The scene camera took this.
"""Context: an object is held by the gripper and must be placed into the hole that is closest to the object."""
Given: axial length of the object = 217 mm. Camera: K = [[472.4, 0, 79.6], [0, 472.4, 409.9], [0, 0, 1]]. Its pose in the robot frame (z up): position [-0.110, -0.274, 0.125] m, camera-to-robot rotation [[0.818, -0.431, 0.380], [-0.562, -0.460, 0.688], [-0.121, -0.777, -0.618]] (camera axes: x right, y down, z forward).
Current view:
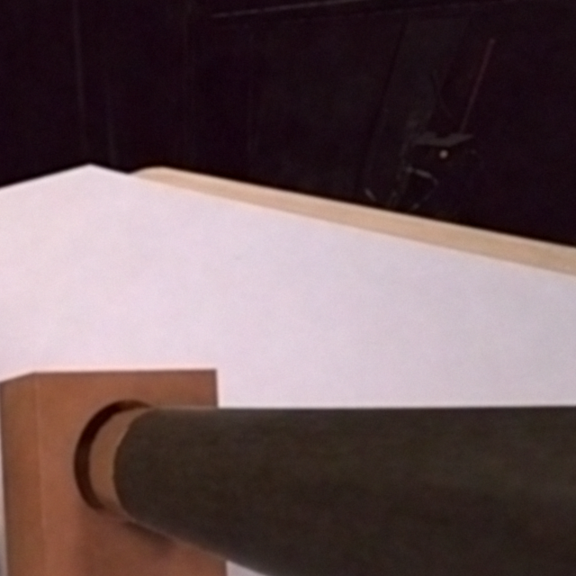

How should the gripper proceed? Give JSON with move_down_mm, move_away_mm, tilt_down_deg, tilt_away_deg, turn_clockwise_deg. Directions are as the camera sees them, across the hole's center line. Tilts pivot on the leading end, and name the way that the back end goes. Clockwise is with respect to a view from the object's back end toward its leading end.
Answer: {"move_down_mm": -0.2, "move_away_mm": -0.2, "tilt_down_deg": 1, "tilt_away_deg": -2, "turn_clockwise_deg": 0}
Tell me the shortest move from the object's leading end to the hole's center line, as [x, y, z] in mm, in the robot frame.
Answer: [0.0, 0.1, 0.2]
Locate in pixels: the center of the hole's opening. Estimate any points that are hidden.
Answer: (128, 460)
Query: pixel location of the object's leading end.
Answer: (132, 461)
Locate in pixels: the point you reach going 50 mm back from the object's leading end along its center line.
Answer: (483, 511)
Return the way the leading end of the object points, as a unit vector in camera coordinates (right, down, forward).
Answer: [-0.44, 0.02, 0.90]
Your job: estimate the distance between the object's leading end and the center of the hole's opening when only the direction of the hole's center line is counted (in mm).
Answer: 1.1 mm
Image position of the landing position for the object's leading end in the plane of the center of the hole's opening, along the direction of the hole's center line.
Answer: (129, 461)
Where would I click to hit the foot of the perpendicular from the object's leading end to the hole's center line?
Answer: (131, 460)
